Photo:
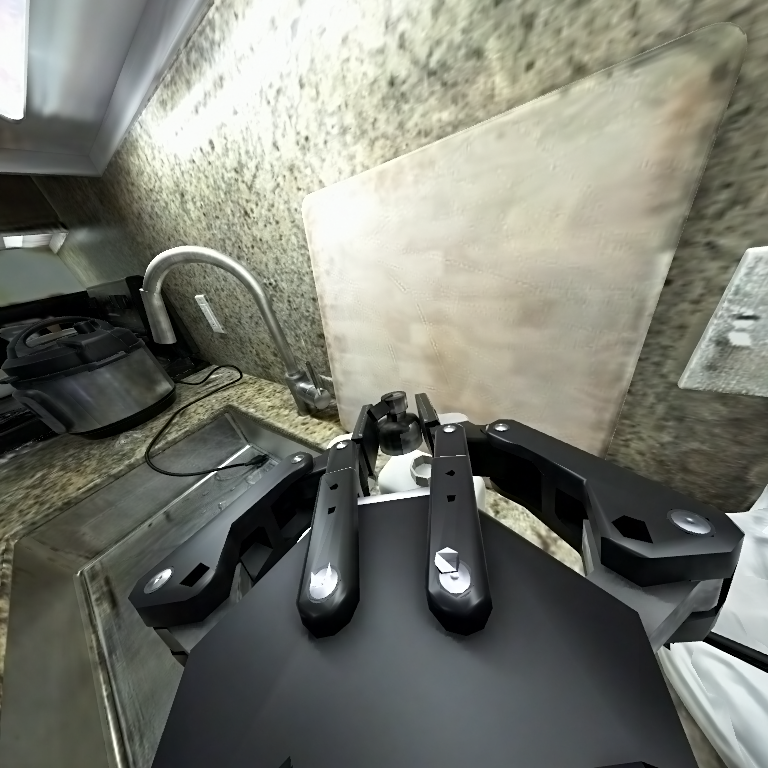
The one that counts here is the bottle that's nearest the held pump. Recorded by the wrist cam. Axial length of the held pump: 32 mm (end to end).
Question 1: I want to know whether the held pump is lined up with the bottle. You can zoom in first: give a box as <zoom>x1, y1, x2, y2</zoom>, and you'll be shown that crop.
<zoom>310, 350, 470, 510</zoom>
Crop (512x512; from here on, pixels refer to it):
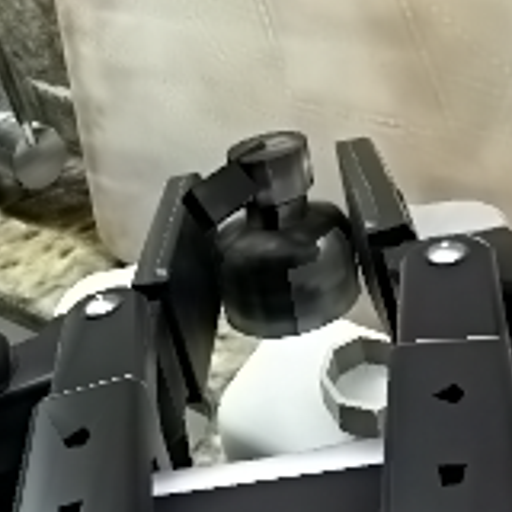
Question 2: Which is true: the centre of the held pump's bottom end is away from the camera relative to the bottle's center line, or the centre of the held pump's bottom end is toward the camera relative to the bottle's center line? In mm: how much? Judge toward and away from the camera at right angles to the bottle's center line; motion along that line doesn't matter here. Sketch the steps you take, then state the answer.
Leading end at [293, 301], bottle at [367, 368]
Gap along the axis ≈ 24.9 mm
Pushed straight on, it lands at [310, 389]
Its miss has a component of 13.5 px toward the camera
Scale that way ≈ 4.15 px/mm
Offset = 13.5 / 4.15 = 3.3 mm
Final answer: Toward, 3.3 mm
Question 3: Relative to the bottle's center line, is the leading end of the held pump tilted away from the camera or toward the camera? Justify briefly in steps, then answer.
If it were straight, the held pump would be seen about 44° from end-on
It's seen about 60° from end-on
Its top leans 60 - 44 = 16° away from the camera, so its leading end points toward the camera
Final answer: Toward
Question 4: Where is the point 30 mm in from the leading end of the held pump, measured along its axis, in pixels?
[266, 147]
